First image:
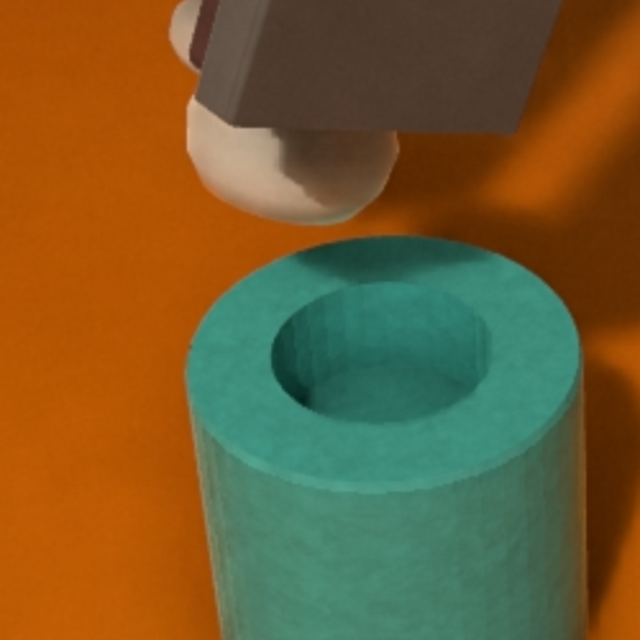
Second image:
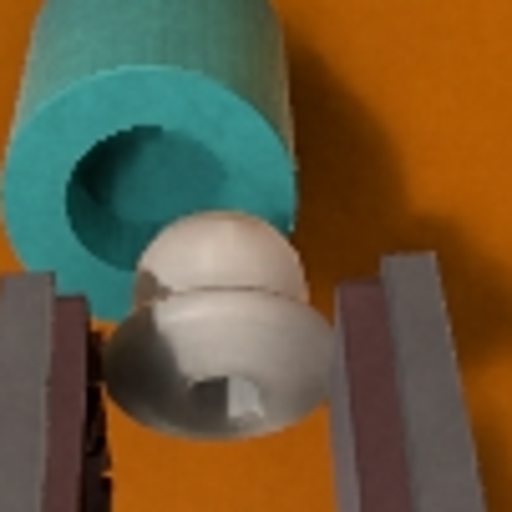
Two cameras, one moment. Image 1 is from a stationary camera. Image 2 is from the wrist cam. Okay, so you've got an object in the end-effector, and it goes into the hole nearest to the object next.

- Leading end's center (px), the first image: (279,189)
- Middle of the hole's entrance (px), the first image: (381,350)
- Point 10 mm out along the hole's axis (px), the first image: (371,221)
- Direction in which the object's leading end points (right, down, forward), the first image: [-0.19, 0.91, 0.36]
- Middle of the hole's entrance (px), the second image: (148,201)
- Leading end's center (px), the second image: (218,249)
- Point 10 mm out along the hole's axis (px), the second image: (144,279)
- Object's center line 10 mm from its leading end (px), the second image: (222,376)
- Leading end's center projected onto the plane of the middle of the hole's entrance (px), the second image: (217,169)
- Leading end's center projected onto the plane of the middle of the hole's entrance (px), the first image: (293,324)

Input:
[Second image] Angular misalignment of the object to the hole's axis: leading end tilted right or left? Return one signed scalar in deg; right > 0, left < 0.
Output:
-2

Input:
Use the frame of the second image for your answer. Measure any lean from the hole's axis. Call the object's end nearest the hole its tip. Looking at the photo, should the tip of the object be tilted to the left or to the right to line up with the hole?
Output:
To the right.

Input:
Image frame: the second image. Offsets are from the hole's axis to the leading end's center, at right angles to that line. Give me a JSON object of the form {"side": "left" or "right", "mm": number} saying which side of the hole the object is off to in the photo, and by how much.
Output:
{"side": "right", "mm": 6}

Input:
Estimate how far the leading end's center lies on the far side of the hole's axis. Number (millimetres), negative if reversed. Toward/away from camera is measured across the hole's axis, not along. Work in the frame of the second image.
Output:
-3

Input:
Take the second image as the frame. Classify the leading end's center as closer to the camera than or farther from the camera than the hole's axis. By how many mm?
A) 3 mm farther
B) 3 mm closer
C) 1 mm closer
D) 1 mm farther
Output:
B

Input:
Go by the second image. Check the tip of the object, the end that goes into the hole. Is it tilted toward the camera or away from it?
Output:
Toward the camera

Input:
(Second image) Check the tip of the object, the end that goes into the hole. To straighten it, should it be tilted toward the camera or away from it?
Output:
Away from it
